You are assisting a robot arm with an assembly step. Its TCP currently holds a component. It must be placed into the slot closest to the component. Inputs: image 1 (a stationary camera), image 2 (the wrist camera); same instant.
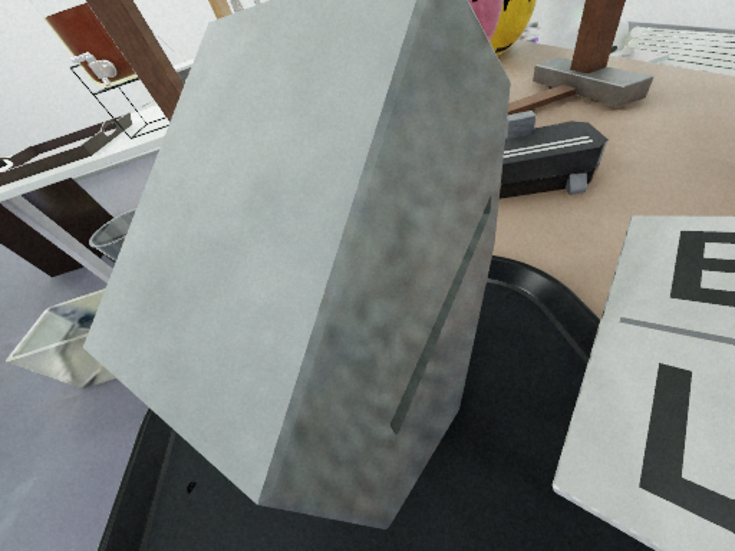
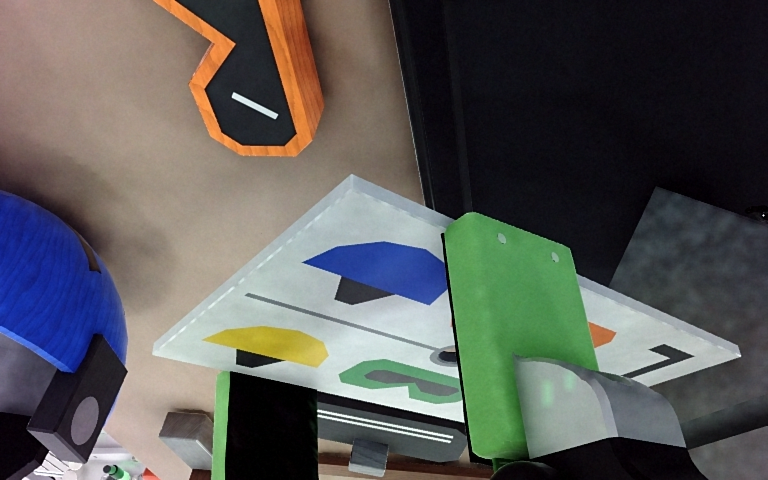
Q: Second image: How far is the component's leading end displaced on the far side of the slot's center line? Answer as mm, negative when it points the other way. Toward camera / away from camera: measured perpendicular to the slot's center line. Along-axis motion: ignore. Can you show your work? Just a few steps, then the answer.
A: The second image: leading end at (607, 394), slot at (693, 433)
The first image: leading end at (601, 320), slot at (454, 288)
Let g be the gap along the axis, d the offset away from the second image's camera, and s the offset downward in the second image
s ≈ 0.4 mm
In the second image it looks 21.9 mm out along the axis: 0.68 g + 0.74 d = 21.9
In the first image it looks 31.1 mm out along the axis: 0.98 g + 0.2 d - 0.05 s = 31.1
Solving: g = 31.7 mm, d = 0.5 mm
=> 0.5
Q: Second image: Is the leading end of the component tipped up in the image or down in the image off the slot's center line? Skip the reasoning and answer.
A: up
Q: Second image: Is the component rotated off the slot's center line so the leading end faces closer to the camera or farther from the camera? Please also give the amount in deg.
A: farther, 14°
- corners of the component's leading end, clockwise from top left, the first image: (631, 215), (629, 224), (553, 489), (552, 483)
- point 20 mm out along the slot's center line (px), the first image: (539, 308)
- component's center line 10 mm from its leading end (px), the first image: (667, 333)
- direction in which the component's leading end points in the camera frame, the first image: [-0.70, -0.15, 0.69]
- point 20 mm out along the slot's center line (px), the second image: (642, 408)
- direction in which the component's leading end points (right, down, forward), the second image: [0.79, 0.31, 0.54]
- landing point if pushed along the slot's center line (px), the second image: (691, 434)
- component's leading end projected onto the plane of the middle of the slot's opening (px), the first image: (455, 286)
